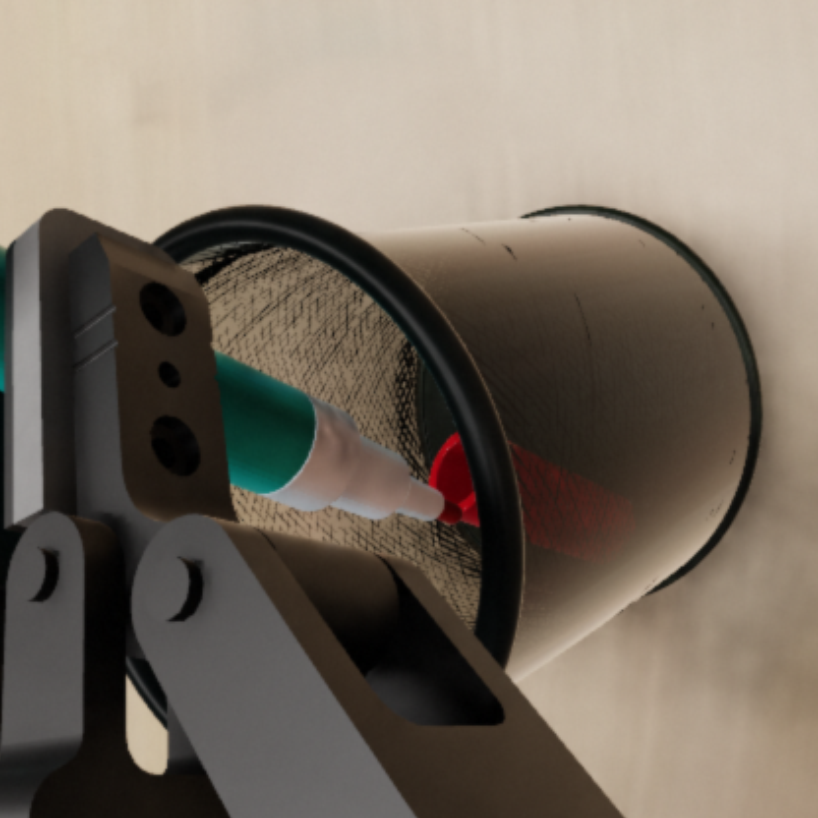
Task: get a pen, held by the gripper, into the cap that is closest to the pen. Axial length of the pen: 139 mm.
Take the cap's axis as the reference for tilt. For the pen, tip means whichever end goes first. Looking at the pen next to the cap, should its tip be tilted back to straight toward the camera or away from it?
Its tip should be tilted back toward the camera.
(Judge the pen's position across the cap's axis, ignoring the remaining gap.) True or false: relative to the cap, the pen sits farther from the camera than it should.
False
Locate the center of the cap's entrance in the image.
(459, 470)
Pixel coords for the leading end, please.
(457, 516)
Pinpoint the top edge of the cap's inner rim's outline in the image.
(472, 437)
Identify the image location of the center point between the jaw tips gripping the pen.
(46, 335)
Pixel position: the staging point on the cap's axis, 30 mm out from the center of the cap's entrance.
(327, 416)
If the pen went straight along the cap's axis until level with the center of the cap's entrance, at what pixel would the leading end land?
(475, 522)
